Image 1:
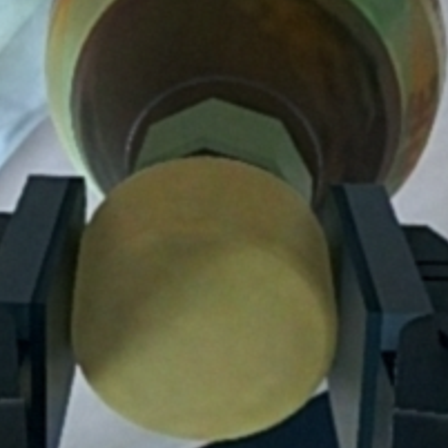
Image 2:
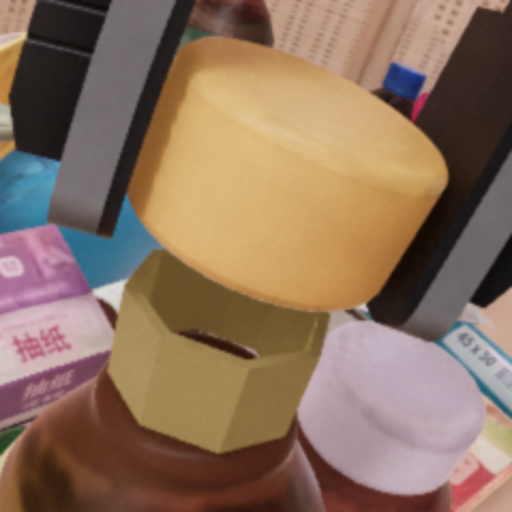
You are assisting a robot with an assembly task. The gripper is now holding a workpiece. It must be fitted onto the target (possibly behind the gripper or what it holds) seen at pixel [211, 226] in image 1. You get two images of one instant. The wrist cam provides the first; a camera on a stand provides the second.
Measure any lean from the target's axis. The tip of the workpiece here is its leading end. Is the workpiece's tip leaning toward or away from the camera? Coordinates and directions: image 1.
It's leaning toward the camera.
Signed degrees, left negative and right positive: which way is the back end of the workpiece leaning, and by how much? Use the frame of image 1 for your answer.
+7°
